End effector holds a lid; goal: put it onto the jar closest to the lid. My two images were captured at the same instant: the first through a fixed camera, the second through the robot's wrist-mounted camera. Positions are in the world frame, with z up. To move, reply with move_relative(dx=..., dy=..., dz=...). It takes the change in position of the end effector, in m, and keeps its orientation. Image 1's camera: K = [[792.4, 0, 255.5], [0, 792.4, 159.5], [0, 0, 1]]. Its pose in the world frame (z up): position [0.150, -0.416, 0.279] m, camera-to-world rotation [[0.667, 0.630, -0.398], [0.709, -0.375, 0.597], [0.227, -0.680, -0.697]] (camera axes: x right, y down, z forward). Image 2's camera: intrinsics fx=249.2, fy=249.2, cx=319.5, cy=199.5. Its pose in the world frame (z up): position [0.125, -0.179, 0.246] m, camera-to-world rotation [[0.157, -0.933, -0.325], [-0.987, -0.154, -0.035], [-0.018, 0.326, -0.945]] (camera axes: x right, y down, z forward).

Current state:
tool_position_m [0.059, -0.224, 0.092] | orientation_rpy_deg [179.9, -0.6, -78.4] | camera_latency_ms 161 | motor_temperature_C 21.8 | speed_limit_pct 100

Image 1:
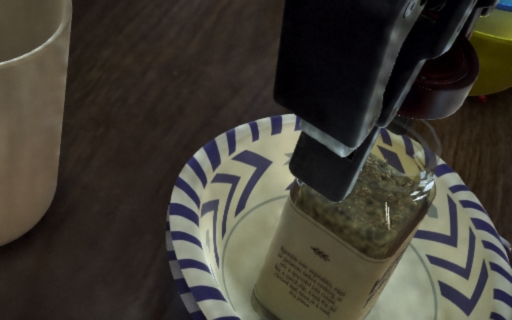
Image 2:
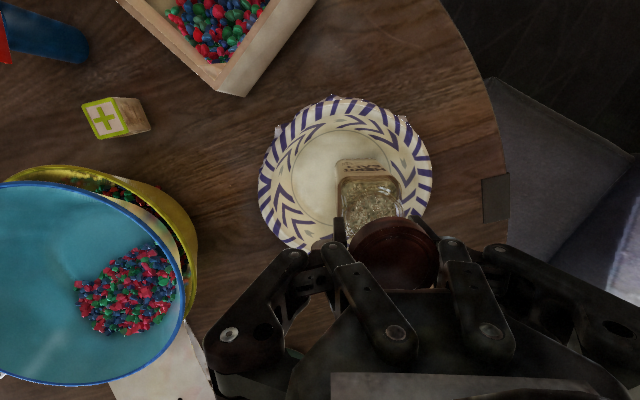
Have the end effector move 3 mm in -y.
move_relative(dx=0.000, dy=-0.003, dz=0.000)
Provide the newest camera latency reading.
161 ms
